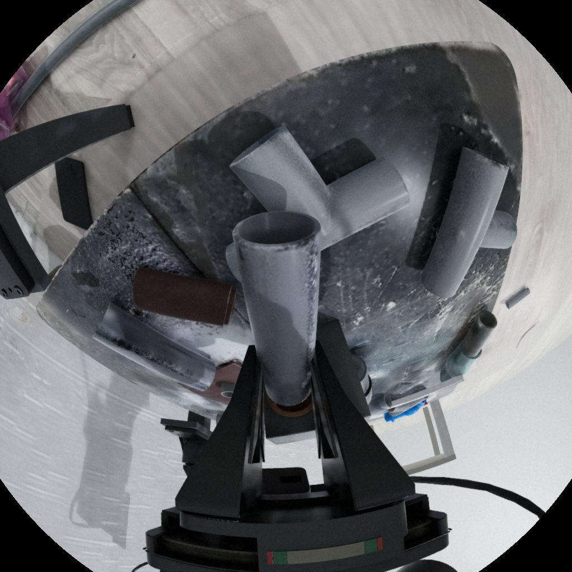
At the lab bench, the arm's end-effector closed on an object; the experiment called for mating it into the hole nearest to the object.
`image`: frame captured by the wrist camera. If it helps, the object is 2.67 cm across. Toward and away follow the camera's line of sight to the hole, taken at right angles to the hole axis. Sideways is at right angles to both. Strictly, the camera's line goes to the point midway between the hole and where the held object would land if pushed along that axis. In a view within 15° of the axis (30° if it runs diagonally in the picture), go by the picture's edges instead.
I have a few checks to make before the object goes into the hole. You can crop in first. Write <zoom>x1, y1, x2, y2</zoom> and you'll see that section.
<zoom>120, 260, 360, 500</zoom>
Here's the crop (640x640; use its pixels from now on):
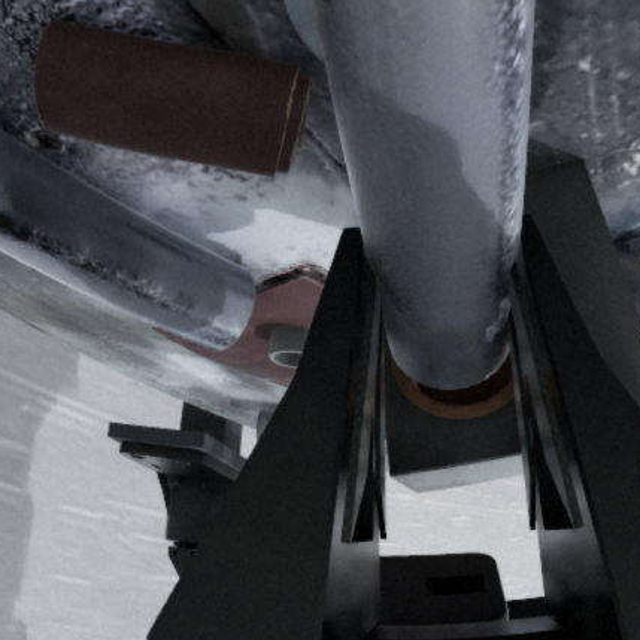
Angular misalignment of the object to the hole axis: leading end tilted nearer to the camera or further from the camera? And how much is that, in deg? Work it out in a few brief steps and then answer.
Leading end at (450, 335)
50 mm back along its center line: (438, 187)
If it were straight, that would be at (396, 216)
The difference has a component of 11.9 px further from the camera
At about 5.19 px/mm, that's 11.9 / 5.19 = 2.3 mm
Its rear end leans asin(2.3 / 50) = 3° that way, so its leading end points nearer to the camera
Final answer: Nearer, 3°
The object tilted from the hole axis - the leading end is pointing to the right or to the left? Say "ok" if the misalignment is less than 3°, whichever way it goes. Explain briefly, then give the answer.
Leading end at (450, 335)
50 mm back along its center line: (438, 187)
If it were straight, that would be at (396, 216)
The difference has a component of 50.8 px to the right
At about 6.42 px/mm, that's 50.8 / 6.42 = 7.9 mm
Its rear end leans asin(7.9 / 50) = 9° that way, so its leading end points to the left
Final answer: Left
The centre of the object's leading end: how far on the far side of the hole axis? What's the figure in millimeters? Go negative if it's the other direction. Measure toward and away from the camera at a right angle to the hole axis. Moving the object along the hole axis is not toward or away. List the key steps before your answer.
Leading end at (450, 335), hole at (462, 350)
Gap along the axis ≈ 15.4 mm
Pushed straight in, it lands at (460, 358)
Its miss has a component of 6.4 px nearer to the camera
Scale that way ≈ 3.78 px/mm
Offset = 6.4 / 3.78 = 1.7 mm
Final answer: -1.7
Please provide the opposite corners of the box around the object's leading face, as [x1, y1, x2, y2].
[388, 284, 511, 390]
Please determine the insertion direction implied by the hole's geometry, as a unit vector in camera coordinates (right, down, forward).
[0.18, 0.71, 0.69]
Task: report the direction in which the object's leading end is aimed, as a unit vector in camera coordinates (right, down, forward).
[0.04, 0.78, 0.62]
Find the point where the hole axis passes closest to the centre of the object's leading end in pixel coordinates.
(451, 327)
